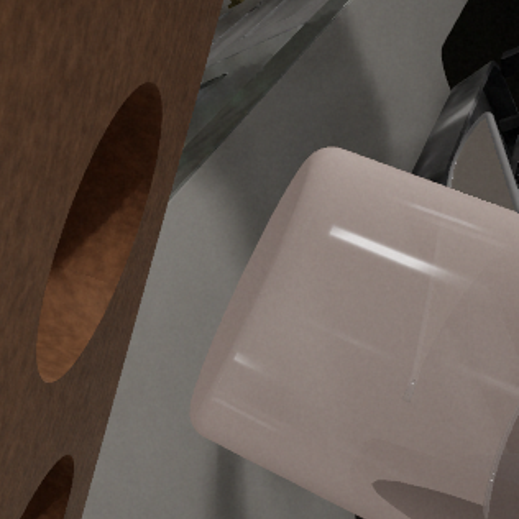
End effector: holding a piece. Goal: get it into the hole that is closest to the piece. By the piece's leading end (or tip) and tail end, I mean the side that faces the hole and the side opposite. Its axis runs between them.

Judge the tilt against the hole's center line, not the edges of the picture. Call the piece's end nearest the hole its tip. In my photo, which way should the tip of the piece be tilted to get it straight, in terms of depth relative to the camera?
Away from the camera
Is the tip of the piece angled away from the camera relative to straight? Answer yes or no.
no
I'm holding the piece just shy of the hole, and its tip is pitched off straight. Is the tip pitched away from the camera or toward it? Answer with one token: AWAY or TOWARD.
TOWARD
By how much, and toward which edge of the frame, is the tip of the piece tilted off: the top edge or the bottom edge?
5° toward the top edge
